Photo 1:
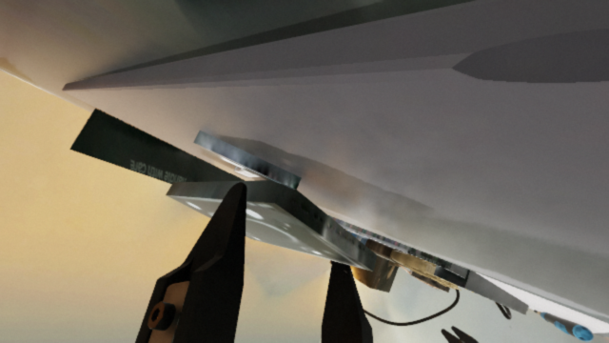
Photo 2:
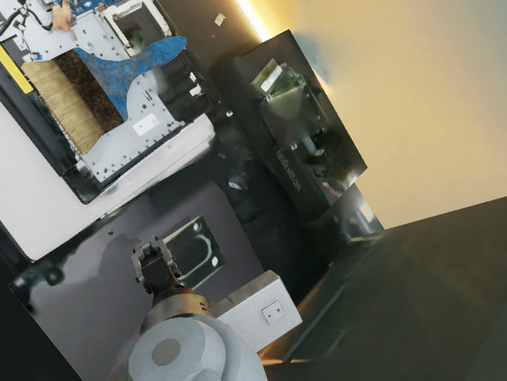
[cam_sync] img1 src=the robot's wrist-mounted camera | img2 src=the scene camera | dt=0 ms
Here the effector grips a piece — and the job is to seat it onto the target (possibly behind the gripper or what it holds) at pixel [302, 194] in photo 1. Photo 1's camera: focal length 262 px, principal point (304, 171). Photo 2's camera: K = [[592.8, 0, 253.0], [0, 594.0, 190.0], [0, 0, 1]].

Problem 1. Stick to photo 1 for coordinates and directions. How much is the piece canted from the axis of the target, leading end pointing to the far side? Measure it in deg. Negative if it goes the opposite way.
14
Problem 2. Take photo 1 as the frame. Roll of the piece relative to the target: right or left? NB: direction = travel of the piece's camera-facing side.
left
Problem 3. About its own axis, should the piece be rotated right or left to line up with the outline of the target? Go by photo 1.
right
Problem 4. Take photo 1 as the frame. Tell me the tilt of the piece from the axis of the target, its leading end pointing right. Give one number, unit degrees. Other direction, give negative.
-1
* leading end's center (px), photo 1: (264, 214)
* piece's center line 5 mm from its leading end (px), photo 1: (260, 223)
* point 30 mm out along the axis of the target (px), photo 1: (278, 250)
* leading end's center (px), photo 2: (183, 261)
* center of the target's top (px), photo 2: (166, 262)
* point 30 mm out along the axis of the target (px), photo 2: (178, 257)
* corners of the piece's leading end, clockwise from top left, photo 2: (135, 257), (199, 215), (226, 264), (166, 309)
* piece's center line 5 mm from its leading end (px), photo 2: (185, 261)
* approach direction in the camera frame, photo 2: [-0.56, 0.26, 0.79]
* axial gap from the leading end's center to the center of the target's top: 16.7 mm
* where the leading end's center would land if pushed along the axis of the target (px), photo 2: (176, 263)
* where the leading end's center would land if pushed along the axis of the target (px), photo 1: (278, 184)
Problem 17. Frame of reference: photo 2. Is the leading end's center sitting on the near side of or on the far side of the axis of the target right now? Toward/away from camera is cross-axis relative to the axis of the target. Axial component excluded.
far side
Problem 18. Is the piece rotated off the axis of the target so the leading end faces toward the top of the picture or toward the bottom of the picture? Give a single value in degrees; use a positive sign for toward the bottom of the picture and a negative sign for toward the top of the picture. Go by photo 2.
-11
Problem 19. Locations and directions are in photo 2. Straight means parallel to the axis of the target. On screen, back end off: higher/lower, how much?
Lower, 11°
